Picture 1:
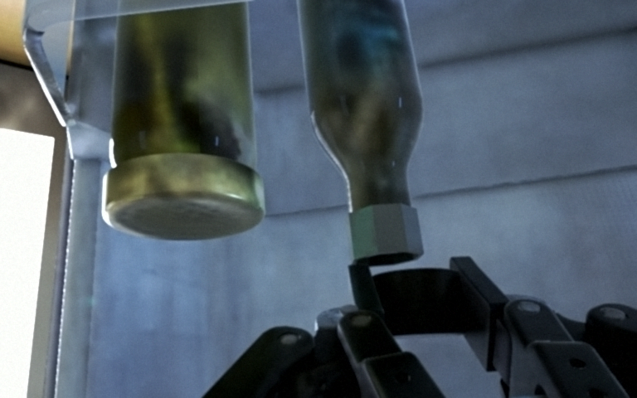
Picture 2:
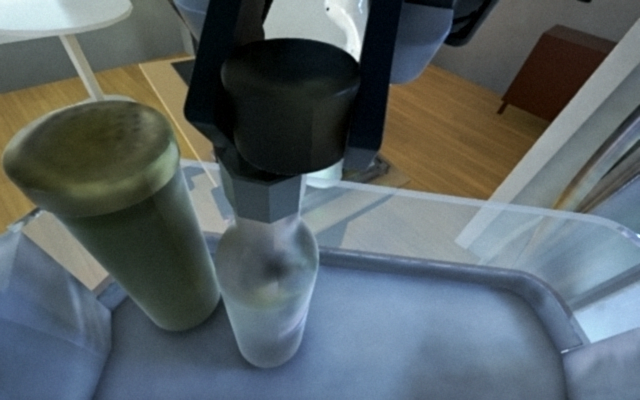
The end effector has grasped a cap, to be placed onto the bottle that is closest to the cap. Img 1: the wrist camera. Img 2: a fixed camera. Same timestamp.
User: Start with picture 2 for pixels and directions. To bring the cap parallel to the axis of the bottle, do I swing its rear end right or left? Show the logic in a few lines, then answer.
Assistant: Leading end at (294,137)
20 mm back along its center line: (294,61)
If it were straight, that would be at (299,61)
The difference has a component of 5.6 px left
At about 4.63 px/mm, that's 5.6 / 4.63 = 1.2 mm
Its rear end leans asin(1.2 / 20) = 3° that way, so its leading end points right
Final answer: right
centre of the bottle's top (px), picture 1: (386,260)
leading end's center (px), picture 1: (413,275)
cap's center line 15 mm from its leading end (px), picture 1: (417,321)
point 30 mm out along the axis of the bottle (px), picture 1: (400,350)
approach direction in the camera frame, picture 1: [-0.10, -0.94, 0.32]
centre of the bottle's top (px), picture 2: (265,153)
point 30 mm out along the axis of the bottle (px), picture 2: (261,39)
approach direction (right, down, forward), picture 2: [-0.12, 0.65, 0.75]
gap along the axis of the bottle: 6.5 mm
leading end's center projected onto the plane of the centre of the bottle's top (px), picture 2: (293,155)
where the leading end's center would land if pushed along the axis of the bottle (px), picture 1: (410,256)
